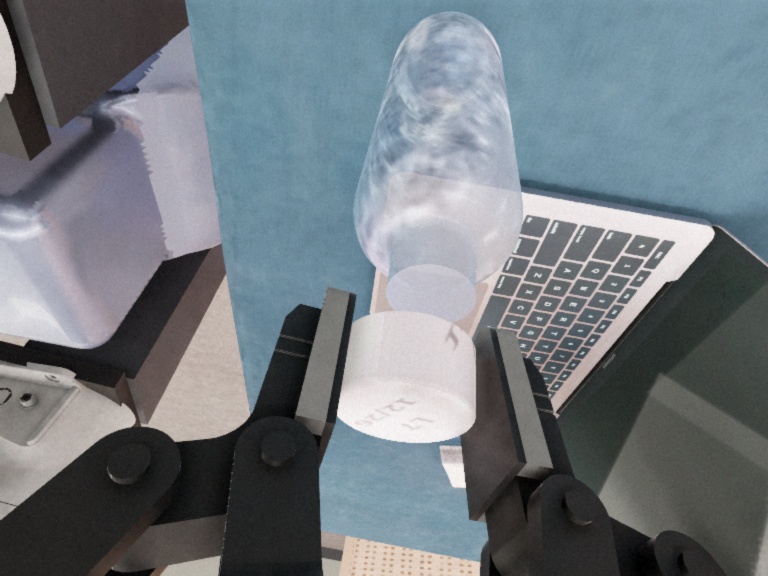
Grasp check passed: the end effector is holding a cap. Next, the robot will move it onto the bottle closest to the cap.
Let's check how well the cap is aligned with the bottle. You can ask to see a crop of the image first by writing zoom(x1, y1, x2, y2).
zoom(240, 130, 610, 500)
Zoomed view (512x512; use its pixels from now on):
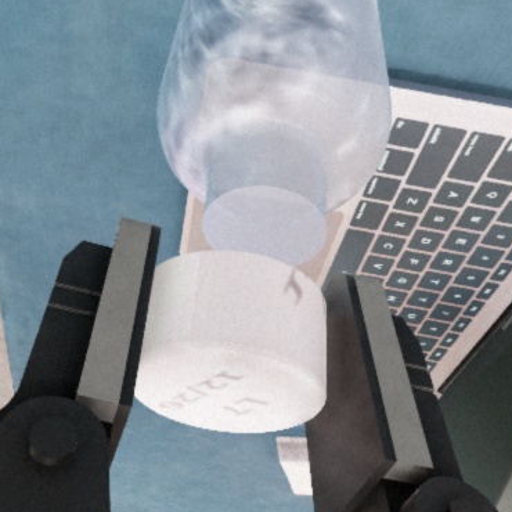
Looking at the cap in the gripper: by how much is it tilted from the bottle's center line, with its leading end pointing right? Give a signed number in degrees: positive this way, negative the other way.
-1
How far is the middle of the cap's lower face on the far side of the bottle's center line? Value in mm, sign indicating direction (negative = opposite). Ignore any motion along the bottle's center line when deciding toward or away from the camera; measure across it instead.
-7.2
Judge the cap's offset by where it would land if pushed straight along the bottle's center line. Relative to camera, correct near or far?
Far
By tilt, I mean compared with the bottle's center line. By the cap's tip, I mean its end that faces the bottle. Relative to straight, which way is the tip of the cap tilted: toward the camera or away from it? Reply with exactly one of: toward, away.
toward
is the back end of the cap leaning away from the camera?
yes
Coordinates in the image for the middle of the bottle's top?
(263, 230)
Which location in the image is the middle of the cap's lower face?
(232, 303)
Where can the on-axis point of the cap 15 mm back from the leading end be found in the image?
(224, 384)
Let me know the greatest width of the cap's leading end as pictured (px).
186 px
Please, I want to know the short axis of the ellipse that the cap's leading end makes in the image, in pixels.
96 px
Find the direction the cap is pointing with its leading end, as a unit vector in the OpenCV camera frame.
[0.12, -0.78, 0.62]
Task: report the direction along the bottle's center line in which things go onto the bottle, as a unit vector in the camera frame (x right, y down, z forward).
[0.14, -0.73, 0.67]
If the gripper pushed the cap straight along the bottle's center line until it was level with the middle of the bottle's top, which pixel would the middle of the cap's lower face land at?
(244, 204)
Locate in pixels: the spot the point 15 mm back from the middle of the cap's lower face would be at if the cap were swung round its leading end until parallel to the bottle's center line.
(222, 380)
